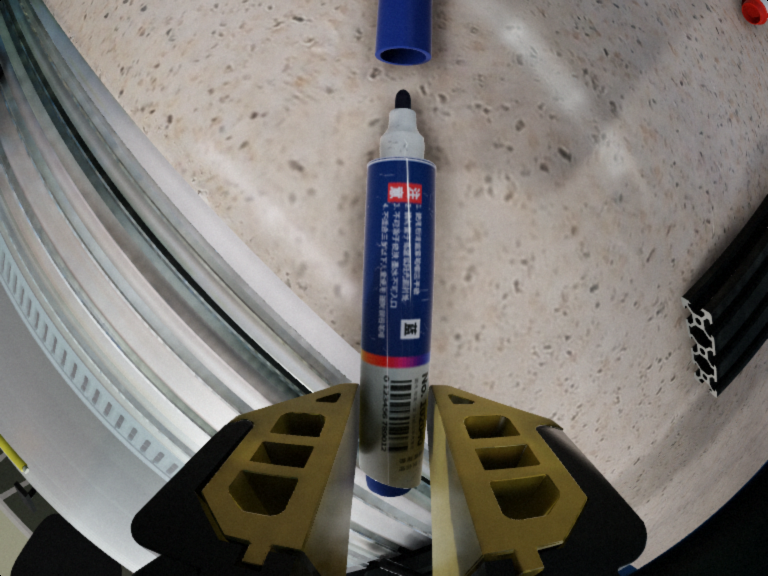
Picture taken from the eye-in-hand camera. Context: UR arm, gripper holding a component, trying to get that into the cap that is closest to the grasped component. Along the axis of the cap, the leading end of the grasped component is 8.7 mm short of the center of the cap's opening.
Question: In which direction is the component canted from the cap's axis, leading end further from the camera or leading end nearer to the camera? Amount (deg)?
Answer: further, 14°

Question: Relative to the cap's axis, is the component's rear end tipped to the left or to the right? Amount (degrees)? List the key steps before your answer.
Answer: Leading end at [403, 89]
50 mm back along its center line: [398, 263]
If it were straight, that would be at [395, 257]
The difference has a component of 3.3 px to the right
At about 3.56 px/mm, that's 3.3 / 3.56 = 0.9 mm
Its rear end leans asin(0.9 / 50) = 1° that way, so its leading end points to the left
Answer: right, 1°

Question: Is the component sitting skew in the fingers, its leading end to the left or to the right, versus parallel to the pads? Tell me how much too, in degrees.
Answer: right, 1°

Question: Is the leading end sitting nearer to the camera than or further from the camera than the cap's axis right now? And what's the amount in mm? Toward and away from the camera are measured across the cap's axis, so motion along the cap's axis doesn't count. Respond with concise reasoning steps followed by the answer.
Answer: Leading end at [403, 89], cap at [403, 56]
Gap along the axis ≈ 8.7 mm
Pushed straight in, it lands at [404, 62]
Its miss has a component of 6.0 px further from the camera
Scale that way ≈ 1.18 px/mm
Offset = 6.0 / 1.18 = 5.1 mm
Answer: further, 5.1 mm

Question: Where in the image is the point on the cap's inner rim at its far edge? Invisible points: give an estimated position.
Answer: [403, 64]

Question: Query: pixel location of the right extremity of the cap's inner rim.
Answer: [426, 58]

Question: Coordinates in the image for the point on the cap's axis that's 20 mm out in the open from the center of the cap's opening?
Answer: [400, 123]

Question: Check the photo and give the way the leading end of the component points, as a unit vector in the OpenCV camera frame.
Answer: [0.03, -1.00, -0.09]
